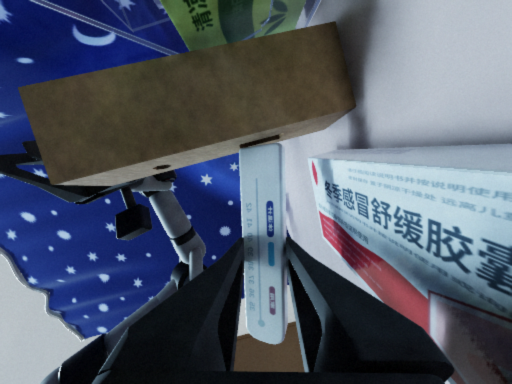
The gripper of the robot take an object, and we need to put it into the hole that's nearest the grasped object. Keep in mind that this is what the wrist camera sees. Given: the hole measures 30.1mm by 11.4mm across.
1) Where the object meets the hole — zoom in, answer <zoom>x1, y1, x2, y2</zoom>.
<zoom>150, 70, 390, 310</zoom>
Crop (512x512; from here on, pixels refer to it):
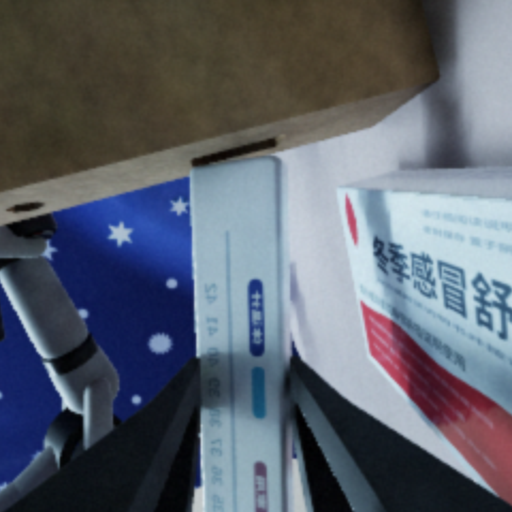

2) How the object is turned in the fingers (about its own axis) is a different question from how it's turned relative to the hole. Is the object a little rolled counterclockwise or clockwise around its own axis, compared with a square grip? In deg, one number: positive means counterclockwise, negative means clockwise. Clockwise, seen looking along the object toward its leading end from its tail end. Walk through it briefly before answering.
Across its leading end, its midline runs from (198, 165) to (283, 155)
Square in the fingers, that would run from (194, 162) to (283, 159)
So it's rolled about 21° counterclockwise
=> 21

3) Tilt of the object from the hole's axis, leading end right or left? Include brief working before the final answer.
Leading end at (238, 160)
50 mm back along its center line: (243, 320)
If it were straight, that would be at (282, 317)
The difference has a component of 38.1 px left
At about 3.16 px/mm, that's 38.1 / 3.16 = 12.1 mm
Its tail end leans asin(12.1 / 50) = 14° that way, so its leading end points right
=> right

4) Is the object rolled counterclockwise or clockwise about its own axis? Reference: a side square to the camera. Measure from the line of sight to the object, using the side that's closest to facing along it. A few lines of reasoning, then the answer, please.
Across its leading end, its midline runs from (198, 165) to (283, 155)
Square to the camera, that would run from (194, 162) to (283, 158)
So it's rolled about 20° counterclockwise
=> counterclockwise

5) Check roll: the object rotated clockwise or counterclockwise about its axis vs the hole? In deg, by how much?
counterclockwise, 28°

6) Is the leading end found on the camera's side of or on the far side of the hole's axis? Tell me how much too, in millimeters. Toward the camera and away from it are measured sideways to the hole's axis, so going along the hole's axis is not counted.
Unclear from this view: probably between 6.0 mm to the camera's side and 5.0 mm to the far side. A closer look or another angle would help.

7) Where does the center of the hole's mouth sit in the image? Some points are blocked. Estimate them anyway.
(237, 152)

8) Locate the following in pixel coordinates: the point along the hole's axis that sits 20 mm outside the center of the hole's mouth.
(254, 213)

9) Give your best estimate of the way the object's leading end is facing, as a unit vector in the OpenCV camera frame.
[-0.04, -0.99, -0.11]

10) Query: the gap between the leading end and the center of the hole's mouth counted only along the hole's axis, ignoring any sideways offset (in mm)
3.5 mm

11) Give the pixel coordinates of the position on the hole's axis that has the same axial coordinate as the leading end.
(239, 163)

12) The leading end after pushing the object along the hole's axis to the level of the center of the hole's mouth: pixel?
(235, 149)
